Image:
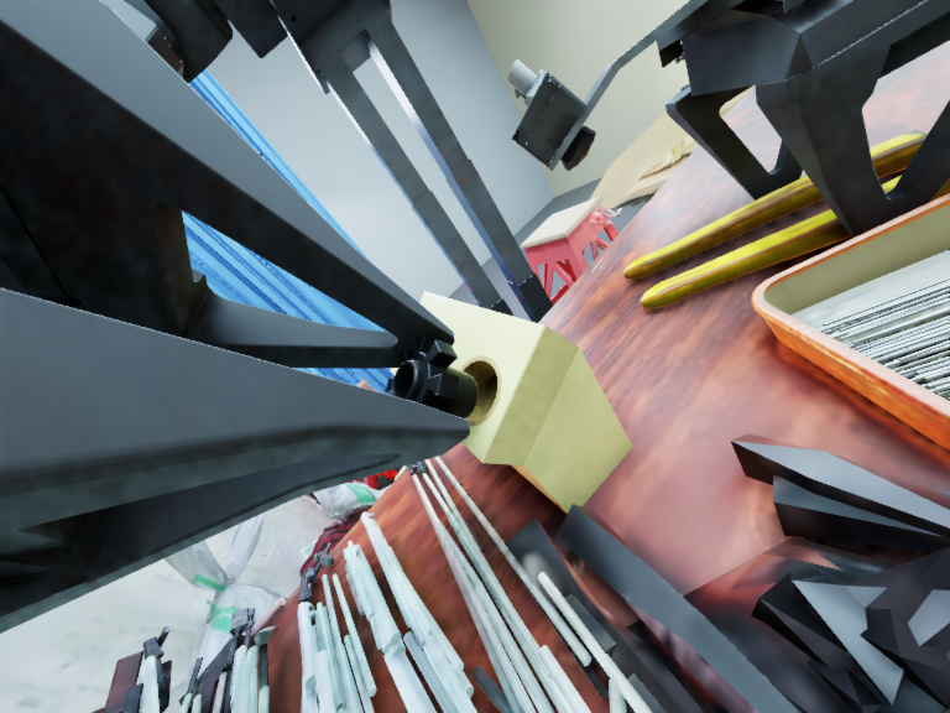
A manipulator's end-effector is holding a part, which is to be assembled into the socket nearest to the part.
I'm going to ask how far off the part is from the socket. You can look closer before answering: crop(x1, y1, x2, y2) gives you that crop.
crop(370, 340, 530, 500)
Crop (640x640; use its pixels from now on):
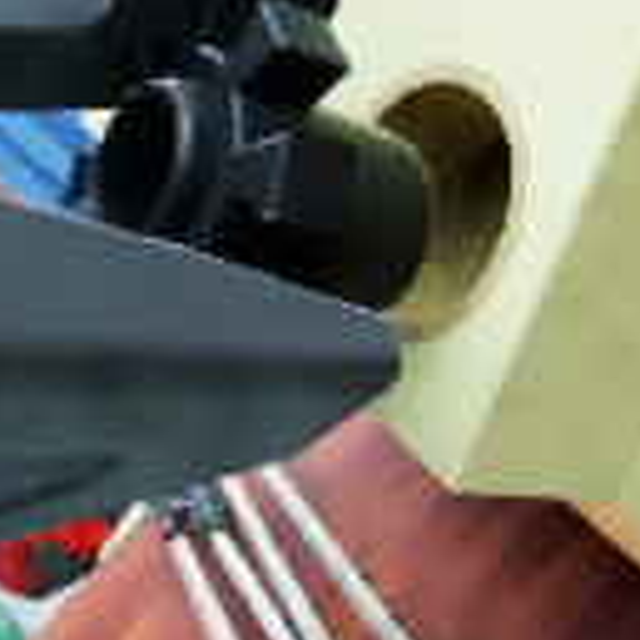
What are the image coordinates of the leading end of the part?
[376, 229]
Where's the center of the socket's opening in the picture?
[419, 198]
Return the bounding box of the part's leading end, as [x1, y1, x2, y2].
[316, 136, 443, 325]
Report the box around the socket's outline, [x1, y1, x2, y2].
[339, 80, 512, 323]
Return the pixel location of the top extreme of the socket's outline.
[452, 80]
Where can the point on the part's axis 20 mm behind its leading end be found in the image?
[130, 166]
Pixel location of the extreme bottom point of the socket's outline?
[386, 320]
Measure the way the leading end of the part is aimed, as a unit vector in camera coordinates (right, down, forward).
[0.72, 0.28, 0.63]
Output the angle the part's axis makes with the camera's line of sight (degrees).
50°
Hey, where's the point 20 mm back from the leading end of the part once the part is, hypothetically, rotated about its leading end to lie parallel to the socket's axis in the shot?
[133, 165]
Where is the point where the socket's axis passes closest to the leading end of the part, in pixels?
[394, 190]
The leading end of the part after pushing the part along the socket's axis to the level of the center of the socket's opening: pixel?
[402, 236]
